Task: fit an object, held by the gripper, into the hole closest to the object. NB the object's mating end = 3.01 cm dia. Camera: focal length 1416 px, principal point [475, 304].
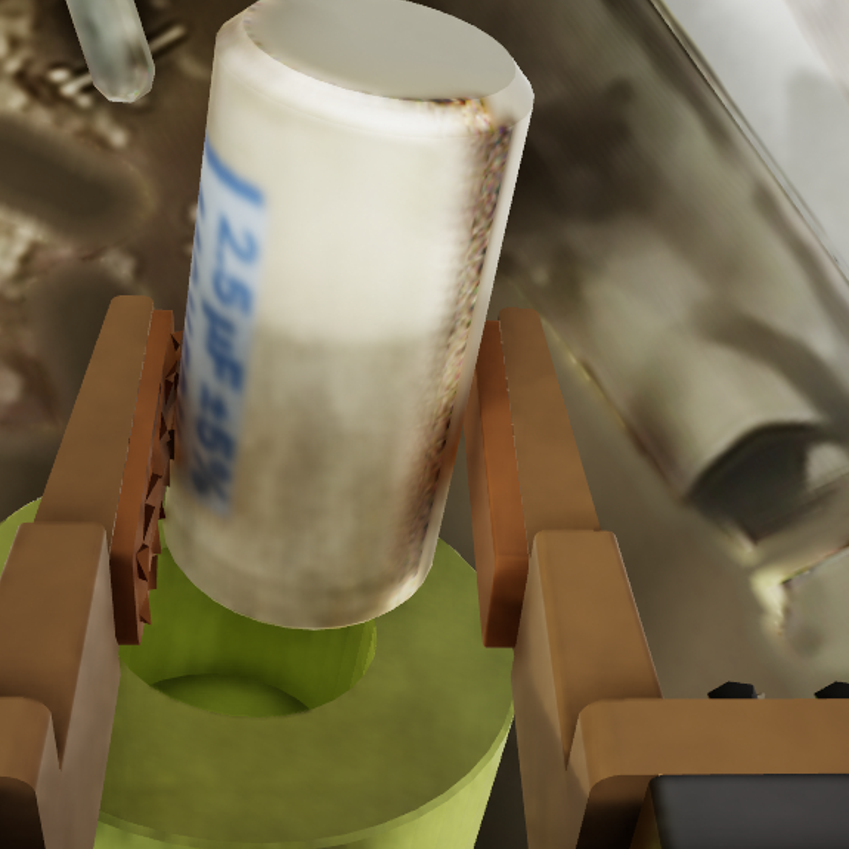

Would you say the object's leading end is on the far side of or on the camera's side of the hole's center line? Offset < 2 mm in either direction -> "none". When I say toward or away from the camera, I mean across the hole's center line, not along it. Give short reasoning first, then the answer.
Leading end at [299, 537], hole at [244, 620]
Gap along the axis ≈ 17.4 mm
Pushed straight in, it lands at [274, 657]
Its miss has a component of 31.8 px towards the camera
Scale that way ≈ 5.69 px/mm
Offset = 31.8 / 5.69 = 5.6 mm
Final answer: camera's side

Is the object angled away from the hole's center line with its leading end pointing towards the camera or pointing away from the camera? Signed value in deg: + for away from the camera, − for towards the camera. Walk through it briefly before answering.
Leading end at [299, 537]
50 mm back along its center line: [377, 131]
If it were straight, that would be at [384, 117]
The difference has a component of 13.8 px towards the camera
At about 3.57 px/mm, that's 13.8 / 3.57 = 3.9 mm
Its tail end leans asin(3.9 / 50) = 4° that way, so its leading end points away from the camera
Final answer: 4

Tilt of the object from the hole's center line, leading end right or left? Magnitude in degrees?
right, 1°
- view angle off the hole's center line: 50°
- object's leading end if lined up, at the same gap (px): [266, 501]
